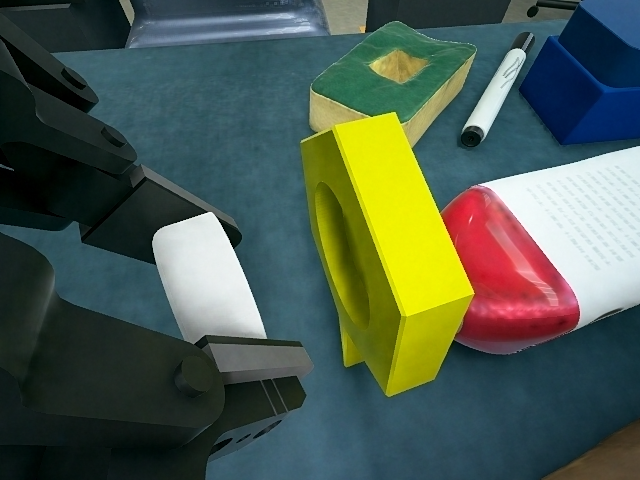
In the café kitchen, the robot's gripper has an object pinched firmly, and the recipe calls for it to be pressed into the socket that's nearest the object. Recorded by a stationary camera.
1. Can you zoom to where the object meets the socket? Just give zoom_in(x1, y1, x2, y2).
zoom_in(130, 70, 480, 420)
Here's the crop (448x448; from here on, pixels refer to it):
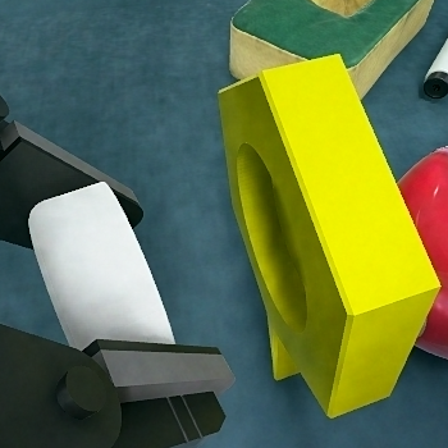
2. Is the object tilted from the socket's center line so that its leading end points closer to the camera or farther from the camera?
farther
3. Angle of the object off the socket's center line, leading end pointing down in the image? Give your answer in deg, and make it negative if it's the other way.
-6
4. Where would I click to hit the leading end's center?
(139, 276)
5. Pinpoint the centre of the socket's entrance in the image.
(266, 238)
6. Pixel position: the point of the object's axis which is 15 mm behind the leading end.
(64, 307)
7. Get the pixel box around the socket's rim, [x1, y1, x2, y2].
[237, 143, 306, 333]
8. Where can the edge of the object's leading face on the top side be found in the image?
(102, 184)
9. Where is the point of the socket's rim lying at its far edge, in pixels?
(251, 242)
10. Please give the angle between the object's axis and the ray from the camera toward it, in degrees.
85°
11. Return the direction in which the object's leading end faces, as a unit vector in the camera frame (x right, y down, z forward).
[0.86, -0.34, 0.37]
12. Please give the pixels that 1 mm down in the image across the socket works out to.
4.6
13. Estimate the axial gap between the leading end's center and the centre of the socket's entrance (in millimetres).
28.1 mm
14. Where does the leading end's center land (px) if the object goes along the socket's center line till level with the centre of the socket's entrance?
(266, 238)
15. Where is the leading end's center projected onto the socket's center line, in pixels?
(138, 275)
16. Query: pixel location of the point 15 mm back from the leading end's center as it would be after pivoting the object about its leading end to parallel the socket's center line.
(64, 298)
